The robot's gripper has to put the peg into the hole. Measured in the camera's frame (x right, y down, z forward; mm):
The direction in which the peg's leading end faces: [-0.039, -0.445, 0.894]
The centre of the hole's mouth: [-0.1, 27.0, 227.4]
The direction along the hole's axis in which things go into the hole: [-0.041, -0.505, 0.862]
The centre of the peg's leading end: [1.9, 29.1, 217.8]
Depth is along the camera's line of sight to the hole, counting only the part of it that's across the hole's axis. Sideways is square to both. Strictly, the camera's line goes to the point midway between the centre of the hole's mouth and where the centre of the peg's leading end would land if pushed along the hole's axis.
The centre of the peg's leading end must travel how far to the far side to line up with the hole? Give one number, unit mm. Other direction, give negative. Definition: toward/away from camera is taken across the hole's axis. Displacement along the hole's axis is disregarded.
2.9

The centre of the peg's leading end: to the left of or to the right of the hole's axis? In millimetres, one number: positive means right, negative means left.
1.8

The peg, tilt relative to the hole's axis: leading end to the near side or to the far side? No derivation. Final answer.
far side
